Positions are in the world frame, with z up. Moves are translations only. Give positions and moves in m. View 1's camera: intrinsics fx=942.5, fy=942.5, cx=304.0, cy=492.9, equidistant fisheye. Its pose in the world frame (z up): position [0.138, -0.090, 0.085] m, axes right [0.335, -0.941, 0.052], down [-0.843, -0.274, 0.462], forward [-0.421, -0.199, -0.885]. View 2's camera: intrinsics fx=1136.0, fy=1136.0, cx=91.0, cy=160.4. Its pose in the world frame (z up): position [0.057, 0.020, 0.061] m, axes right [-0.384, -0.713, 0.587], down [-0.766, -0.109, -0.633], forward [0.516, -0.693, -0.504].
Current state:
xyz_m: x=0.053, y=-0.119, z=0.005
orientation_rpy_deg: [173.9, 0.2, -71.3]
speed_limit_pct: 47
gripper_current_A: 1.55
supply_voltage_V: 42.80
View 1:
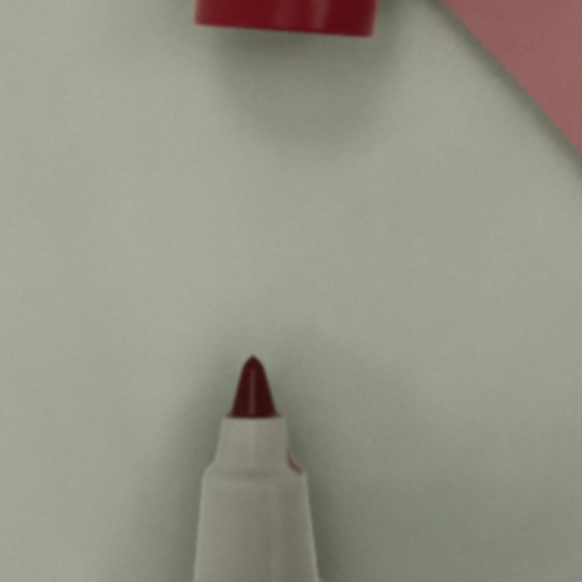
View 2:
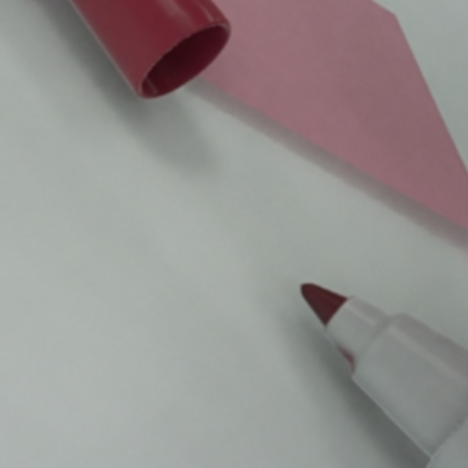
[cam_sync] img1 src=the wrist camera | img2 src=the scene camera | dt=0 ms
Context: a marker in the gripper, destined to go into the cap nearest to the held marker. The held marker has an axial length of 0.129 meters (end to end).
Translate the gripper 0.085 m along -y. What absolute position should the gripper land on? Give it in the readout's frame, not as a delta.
x=0.053, y=-0.204, z=0.005
